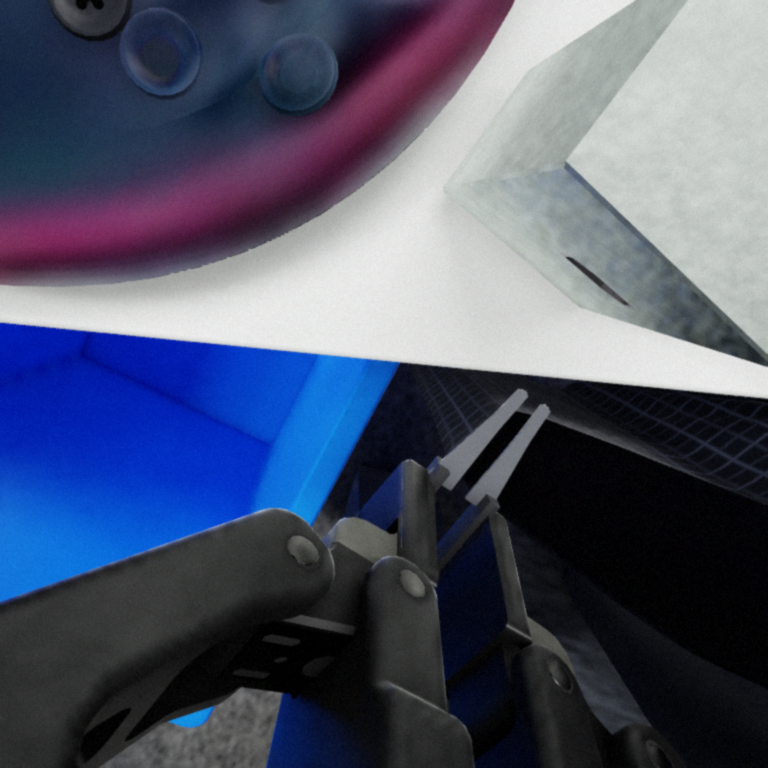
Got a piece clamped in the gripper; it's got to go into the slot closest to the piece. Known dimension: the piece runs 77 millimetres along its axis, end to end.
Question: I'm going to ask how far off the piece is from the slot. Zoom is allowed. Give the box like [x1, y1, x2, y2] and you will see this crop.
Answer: [328, 170, 768, 610]
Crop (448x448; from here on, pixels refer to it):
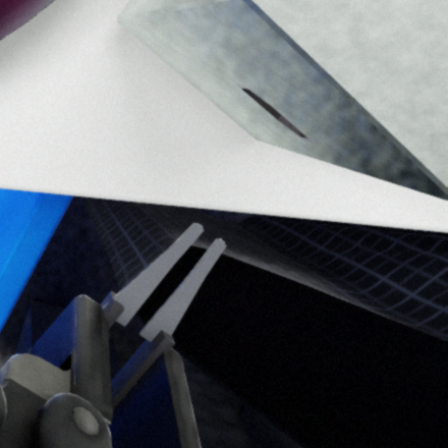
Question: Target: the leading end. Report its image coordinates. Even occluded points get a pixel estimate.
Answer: (211, 232)
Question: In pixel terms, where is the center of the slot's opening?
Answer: (274, 113)
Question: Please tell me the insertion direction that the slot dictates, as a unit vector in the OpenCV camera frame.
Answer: [0.60, -0.79, -0.15]
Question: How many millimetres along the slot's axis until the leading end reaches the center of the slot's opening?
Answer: 28 mm
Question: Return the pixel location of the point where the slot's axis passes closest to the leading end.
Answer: (191, 217)
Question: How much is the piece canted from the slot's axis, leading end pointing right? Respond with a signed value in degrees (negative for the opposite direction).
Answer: 0
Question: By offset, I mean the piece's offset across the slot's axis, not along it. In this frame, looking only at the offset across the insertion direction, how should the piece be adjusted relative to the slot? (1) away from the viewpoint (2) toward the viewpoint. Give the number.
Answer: 1
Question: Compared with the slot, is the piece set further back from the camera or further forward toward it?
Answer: Further forward
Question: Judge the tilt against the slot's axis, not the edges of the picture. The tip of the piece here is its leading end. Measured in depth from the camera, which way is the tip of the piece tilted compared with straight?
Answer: Toward the camera
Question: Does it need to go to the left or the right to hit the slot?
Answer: left
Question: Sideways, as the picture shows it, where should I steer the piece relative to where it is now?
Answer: Further left
